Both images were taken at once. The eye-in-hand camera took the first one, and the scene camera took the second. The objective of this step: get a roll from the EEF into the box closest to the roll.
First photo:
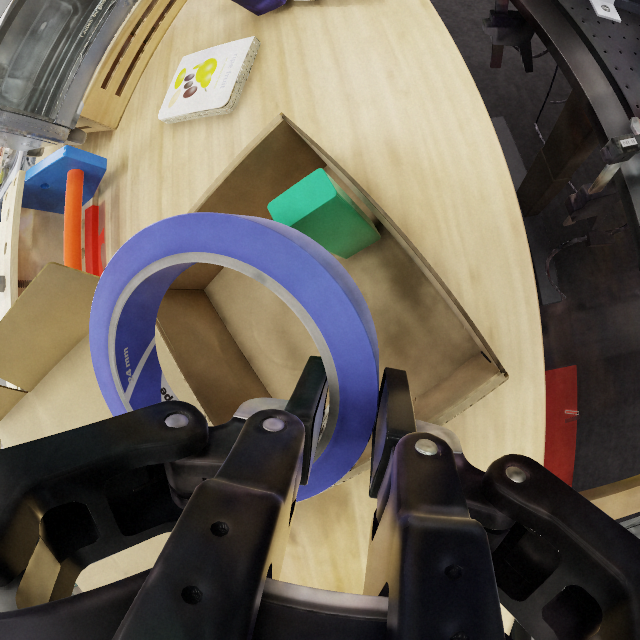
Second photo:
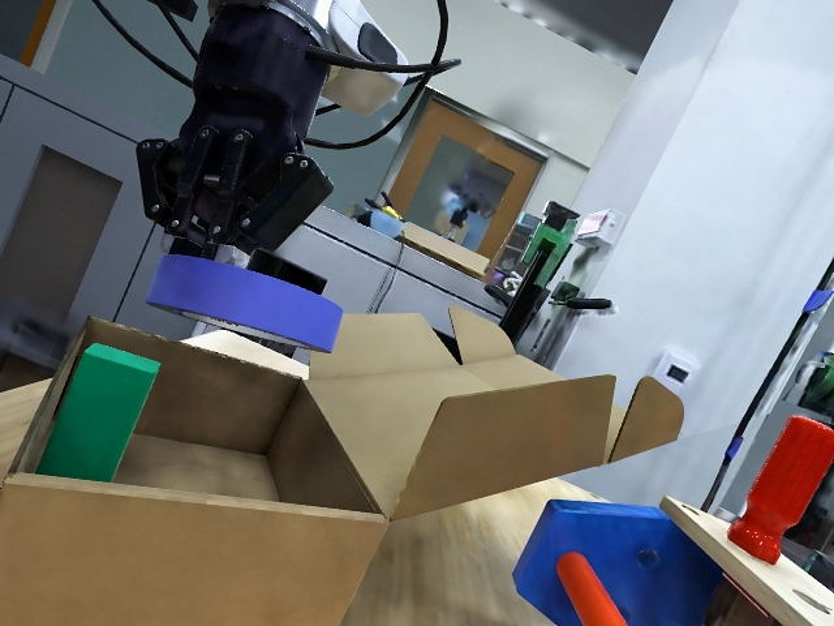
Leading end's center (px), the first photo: x=237, y=357
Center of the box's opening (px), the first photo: x=271, y=318
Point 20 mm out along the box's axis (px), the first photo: x=248, y=320
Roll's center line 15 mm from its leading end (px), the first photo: x=220, y=374
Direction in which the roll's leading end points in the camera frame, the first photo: [0.16, -0.27, 0.95]
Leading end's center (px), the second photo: x=243, y=330
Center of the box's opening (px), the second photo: x=217, y=405
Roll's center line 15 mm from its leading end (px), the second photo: x=251, y=305
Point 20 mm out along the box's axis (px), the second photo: x=231, y=372
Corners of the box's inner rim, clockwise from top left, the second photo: x=86, y=320, x=301, y=378, x=384, y=514, x=11, y=471
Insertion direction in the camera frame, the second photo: [-0.42, 0.91, 0.08]
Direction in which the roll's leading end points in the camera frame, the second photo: [-0.24, 0.95, -0.17]
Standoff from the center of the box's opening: 40.8 mm
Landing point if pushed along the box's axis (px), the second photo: x=216, y=394
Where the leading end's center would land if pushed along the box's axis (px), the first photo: x=287, y=345
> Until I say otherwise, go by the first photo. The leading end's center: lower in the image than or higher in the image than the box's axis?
Lower
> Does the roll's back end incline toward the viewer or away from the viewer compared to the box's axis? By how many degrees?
10° toward
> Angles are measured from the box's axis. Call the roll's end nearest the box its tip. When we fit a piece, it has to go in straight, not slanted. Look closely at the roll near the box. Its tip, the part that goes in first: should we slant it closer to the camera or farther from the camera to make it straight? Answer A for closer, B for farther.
A
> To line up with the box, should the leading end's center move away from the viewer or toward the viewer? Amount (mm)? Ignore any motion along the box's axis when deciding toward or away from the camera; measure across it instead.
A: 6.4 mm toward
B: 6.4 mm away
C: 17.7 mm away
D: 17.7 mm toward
B
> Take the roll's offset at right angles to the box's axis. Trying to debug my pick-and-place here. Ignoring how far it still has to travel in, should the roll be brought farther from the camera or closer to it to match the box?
Farther
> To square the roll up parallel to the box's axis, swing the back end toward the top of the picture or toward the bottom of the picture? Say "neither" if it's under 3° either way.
Up
